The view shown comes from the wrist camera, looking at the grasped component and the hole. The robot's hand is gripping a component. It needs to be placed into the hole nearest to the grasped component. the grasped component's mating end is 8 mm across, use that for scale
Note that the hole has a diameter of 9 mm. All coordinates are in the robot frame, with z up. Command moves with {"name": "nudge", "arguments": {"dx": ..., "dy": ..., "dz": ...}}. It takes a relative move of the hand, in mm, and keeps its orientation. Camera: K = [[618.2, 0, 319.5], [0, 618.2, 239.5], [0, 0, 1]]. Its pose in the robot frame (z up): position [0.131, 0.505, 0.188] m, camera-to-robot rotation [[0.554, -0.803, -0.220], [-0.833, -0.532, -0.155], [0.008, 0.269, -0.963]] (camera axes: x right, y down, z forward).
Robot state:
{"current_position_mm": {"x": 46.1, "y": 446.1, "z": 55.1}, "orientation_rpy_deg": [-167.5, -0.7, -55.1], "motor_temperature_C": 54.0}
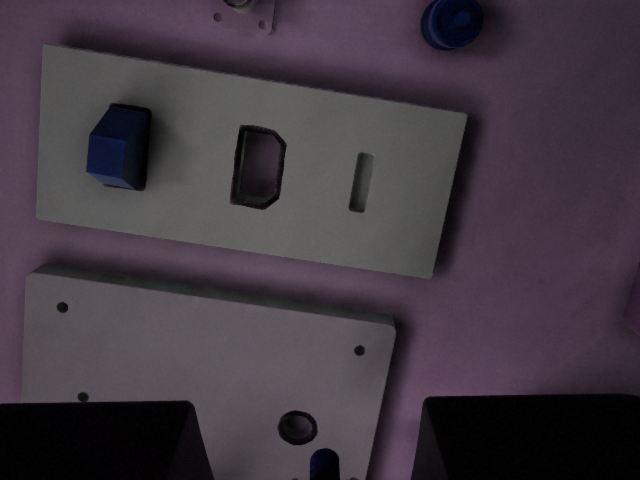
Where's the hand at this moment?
{"x": 46.1, "y": 446.1, "z": 55.1}
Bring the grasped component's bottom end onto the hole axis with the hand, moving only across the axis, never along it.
{"name": "nudge", "arguments": {"dx": -9.2, "dy": 3.8, "dz": 0.0}}
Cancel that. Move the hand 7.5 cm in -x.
{"name": "nudge", "arguments": {"dx": -75.0, "dy": 0.0, "dz": 0.0}}
